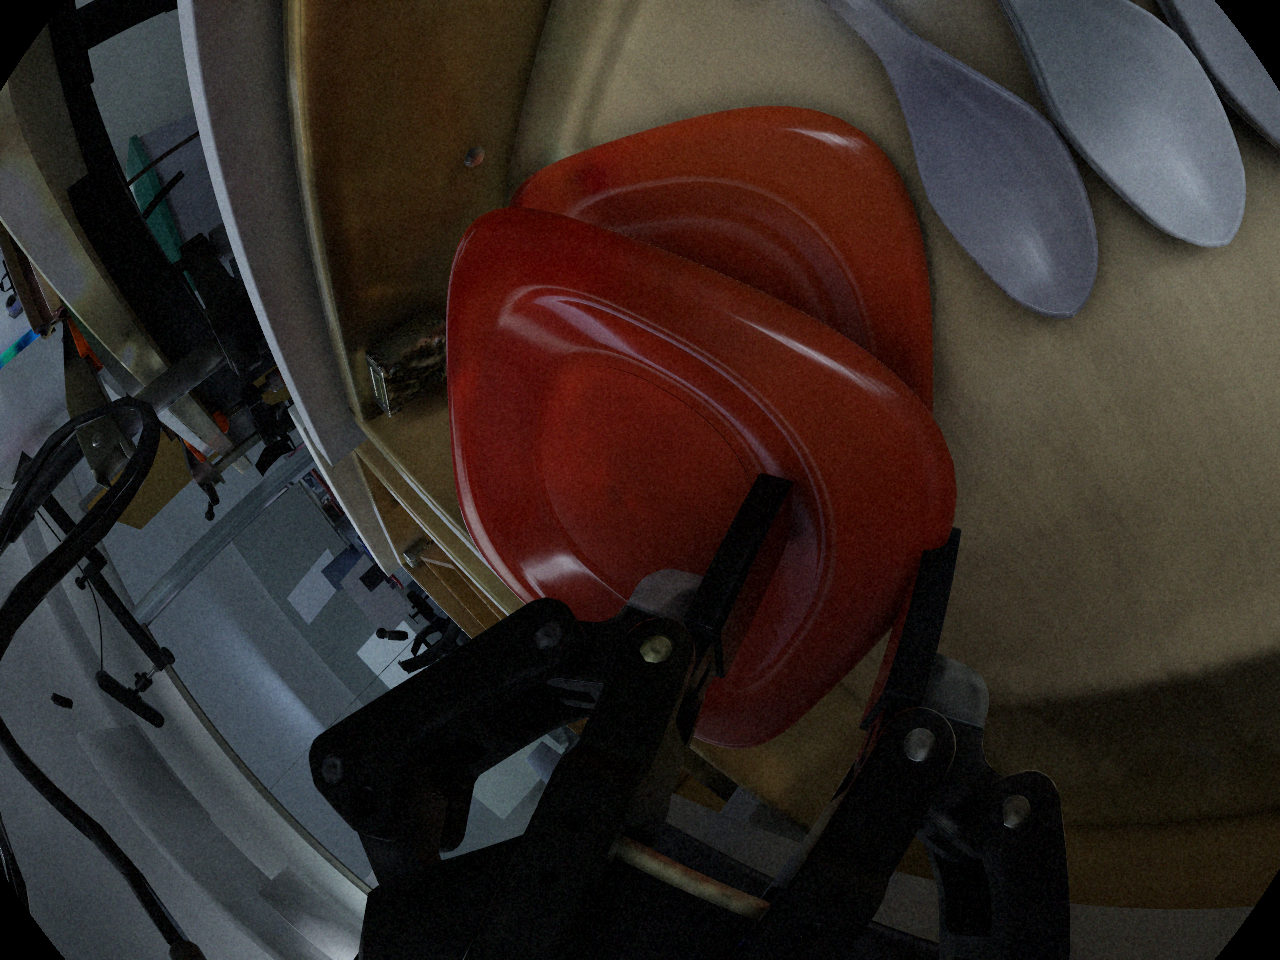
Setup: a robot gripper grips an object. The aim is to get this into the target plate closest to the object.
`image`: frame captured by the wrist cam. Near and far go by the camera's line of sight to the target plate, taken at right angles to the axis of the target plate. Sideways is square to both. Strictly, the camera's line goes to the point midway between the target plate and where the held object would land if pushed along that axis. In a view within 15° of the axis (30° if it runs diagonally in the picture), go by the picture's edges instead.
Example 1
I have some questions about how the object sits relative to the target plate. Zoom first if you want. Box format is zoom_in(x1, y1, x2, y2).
zoom_in(430, 10, 1110, 690)
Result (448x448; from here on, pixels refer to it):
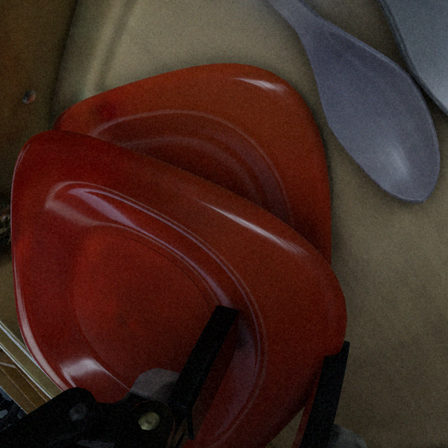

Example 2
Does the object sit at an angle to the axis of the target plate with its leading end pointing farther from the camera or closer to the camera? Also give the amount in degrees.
11° farther

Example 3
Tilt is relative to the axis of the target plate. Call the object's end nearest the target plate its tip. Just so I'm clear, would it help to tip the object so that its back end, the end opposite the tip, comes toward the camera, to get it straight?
No
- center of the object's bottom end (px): [136, 322]
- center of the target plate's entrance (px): [172, 237]
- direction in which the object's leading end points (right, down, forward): [0.62, -0.44, 0.65]
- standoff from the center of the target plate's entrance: 47.4 mm
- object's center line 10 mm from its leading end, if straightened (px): [121, 337]
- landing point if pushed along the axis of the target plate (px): [191, 264]
